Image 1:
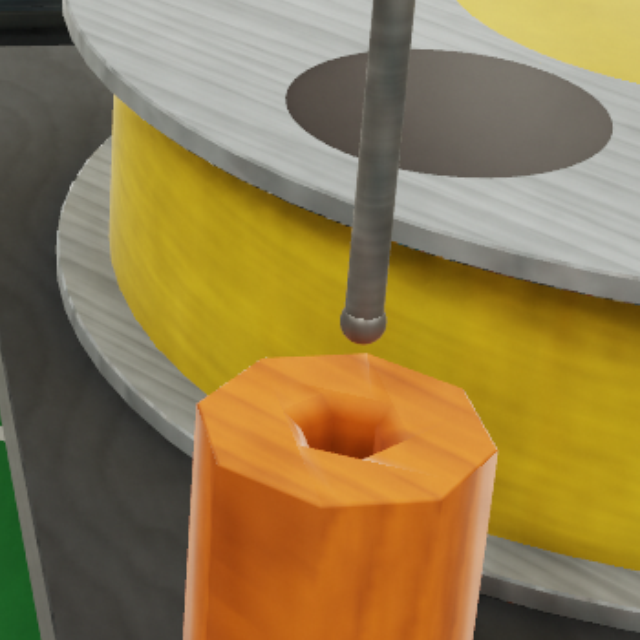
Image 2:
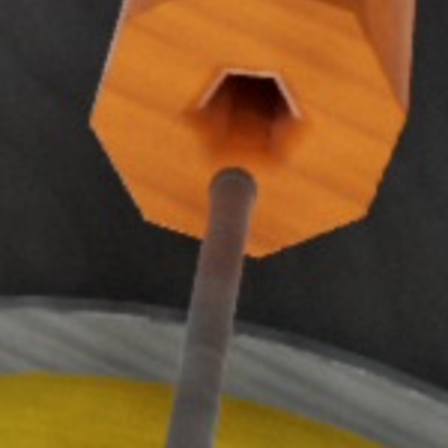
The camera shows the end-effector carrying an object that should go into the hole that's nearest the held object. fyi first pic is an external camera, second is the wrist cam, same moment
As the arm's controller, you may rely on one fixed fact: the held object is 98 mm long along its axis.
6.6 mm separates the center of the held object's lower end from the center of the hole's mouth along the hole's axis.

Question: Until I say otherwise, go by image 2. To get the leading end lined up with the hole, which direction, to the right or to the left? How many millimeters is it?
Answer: 0.1 mm right

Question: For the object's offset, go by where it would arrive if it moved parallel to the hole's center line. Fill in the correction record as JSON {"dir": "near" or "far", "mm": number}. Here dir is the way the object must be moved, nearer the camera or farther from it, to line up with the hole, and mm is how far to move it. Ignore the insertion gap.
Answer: {"dir": "near", "mm": 1.5}
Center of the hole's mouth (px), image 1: (346, 424)
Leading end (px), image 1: (361, 341)
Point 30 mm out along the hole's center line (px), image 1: (380, 64)
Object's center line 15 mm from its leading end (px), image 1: (378, 163)
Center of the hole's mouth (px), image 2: (246, 120)
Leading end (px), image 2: (235, 179)
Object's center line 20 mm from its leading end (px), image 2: (210, 322)
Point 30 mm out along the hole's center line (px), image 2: (209, 329)
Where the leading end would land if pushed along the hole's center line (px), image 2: (242, 137)
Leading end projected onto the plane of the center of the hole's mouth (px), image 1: (354, 415)

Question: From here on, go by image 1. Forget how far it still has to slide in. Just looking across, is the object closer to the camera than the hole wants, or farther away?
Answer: farther away

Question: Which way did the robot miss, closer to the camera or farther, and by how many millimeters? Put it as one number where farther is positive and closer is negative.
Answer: +1.4 mm
